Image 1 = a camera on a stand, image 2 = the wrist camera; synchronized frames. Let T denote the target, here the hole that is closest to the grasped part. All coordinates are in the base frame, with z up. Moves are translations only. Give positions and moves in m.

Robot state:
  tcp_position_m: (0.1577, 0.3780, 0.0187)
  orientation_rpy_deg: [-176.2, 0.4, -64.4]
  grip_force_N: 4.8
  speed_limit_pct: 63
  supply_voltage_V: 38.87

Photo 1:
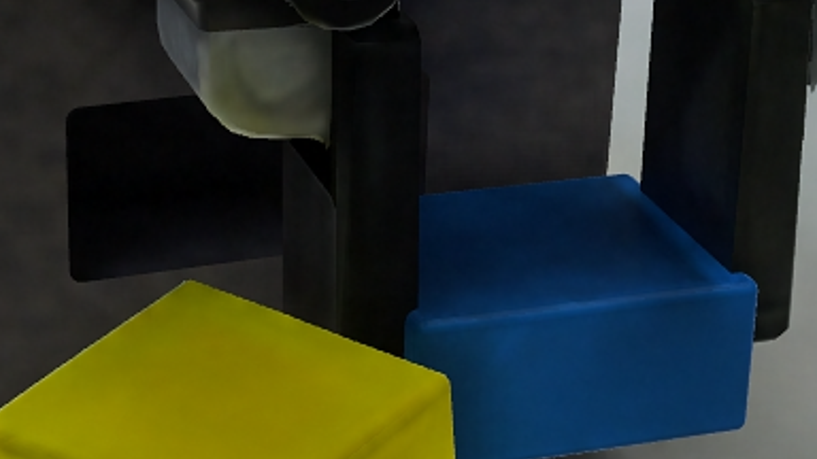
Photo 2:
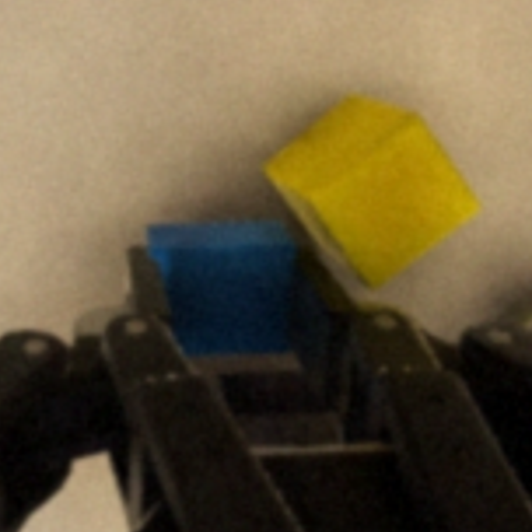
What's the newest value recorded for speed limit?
63%
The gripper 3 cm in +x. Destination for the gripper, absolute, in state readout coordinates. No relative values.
(0.1877, 0.3780, 0.0187)
